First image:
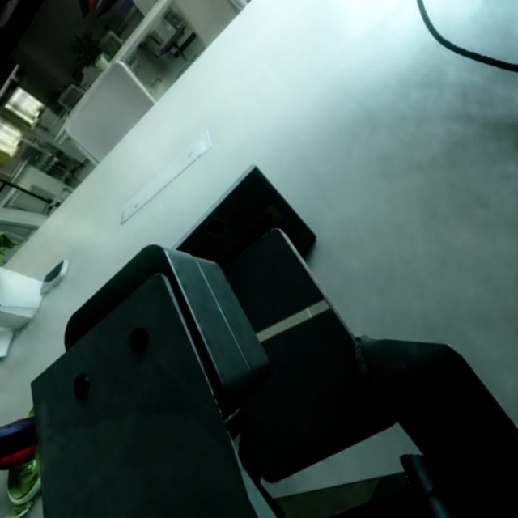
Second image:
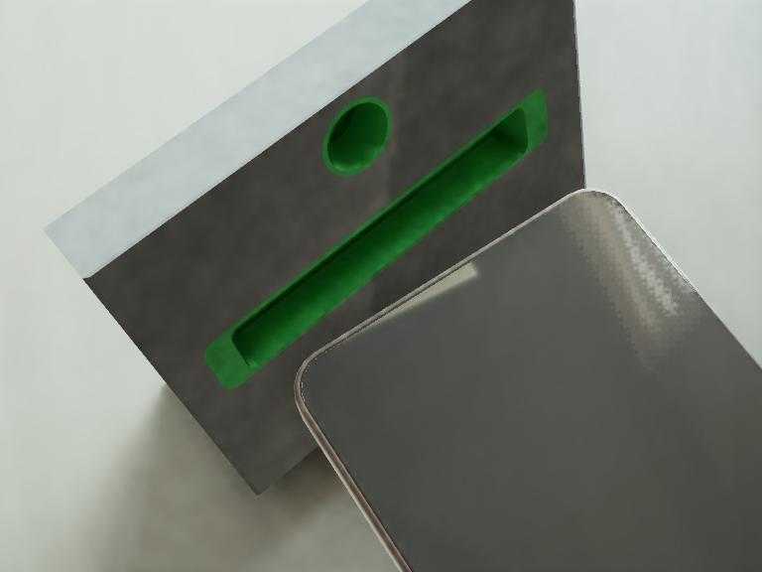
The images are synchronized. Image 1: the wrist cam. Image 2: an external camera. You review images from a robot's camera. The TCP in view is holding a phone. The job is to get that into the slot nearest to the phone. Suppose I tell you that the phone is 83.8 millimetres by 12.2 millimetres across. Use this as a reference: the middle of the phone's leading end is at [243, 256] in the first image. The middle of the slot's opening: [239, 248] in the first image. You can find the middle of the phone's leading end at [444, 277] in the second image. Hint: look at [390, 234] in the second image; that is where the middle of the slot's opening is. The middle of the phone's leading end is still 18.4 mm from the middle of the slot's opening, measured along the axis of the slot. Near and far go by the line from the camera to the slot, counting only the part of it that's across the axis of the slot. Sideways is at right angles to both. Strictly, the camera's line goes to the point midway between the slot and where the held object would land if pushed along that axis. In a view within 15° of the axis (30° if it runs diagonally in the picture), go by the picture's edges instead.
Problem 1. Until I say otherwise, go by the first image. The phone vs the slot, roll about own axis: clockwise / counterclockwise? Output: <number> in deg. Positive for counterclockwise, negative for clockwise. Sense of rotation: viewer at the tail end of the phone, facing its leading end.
-1
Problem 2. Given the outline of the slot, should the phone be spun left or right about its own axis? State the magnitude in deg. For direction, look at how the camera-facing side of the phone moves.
Left, 1 deg
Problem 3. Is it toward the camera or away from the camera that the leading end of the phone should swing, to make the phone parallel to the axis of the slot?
Away
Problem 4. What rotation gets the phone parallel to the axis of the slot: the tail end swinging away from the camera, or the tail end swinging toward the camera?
Toward
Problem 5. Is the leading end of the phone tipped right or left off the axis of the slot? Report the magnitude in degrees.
Left, 1 deg
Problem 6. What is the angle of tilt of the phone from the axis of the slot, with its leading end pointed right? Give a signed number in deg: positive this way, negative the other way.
-1
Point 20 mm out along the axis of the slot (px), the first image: [243, 257]
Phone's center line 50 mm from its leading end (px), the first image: [263, 302]
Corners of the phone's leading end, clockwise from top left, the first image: [208, 279], [273, 226], [279, 233], [217, 283]
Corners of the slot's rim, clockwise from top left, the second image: [227, 334], [523, 104], [529, 149], [251, 371]
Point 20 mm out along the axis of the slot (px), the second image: [448, 281]
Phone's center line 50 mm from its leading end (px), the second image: [587, 470]
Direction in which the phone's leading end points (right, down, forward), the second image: [-0.55, -0.78, 0.30]
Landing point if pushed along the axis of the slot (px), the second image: [391, 234]
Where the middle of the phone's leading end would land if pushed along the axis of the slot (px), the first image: [240, 248]
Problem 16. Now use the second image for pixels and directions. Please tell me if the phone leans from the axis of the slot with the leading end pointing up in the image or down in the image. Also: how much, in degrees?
Up, 14 deg
